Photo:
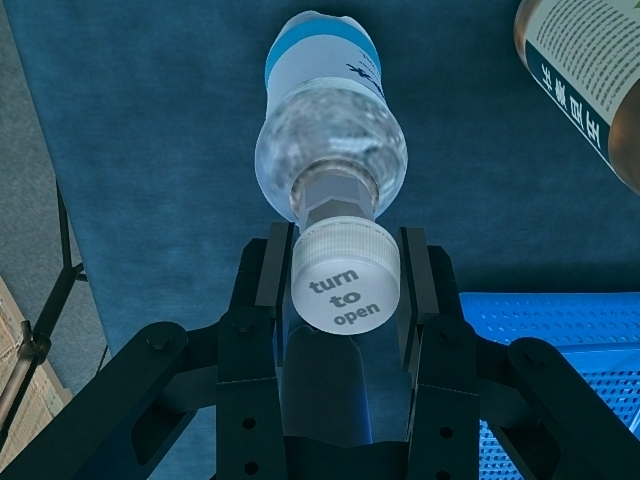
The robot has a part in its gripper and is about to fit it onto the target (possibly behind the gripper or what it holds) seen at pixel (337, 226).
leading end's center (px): (345, 259)
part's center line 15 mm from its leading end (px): (345, 294)
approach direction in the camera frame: [-0.03, -0.59, 0.80]
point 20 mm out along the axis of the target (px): (341, 263)
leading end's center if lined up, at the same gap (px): (342, 281)
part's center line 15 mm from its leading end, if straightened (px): (349, 293)
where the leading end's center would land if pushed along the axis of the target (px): (340, 205)
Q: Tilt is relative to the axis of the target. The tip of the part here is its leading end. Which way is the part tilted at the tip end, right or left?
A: Right
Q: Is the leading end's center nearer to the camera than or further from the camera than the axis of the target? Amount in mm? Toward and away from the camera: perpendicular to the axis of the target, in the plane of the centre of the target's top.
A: nearer, 8 mm
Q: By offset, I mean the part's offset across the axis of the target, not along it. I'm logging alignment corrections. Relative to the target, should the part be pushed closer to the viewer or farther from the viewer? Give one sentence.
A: It should be pushed farther from the viewer.
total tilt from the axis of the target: 4.2°
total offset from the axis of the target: 8 mm
